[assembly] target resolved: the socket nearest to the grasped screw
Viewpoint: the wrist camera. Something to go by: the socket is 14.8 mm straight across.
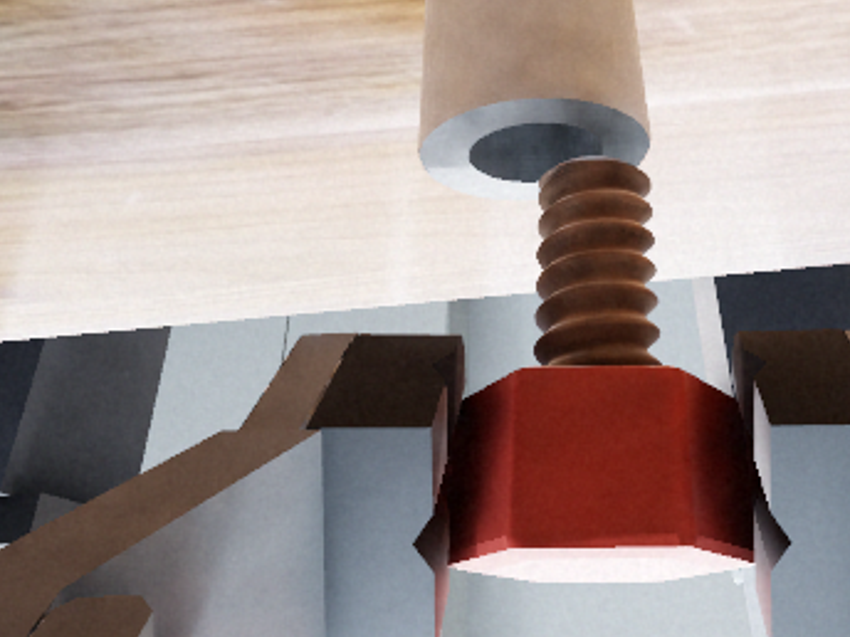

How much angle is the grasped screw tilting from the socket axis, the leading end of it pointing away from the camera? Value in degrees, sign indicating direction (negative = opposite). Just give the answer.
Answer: 2
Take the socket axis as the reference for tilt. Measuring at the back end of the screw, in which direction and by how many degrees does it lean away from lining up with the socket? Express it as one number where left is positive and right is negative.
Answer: +4°
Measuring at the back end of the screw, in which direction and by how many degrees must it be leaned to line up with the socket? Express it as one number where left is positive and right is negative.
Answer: -4°
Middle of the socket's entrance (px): [536, 154]
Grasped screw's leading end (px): [595, 176]
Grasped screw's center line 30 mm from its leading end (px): [599, 508]
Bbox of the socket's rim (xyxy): [468, 122, 602, 182]
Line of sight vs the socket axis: 65 deg
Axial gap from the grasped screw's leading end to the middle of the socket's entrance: 3.0 mm
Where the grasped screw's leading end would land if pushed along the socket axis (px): [592, 151]
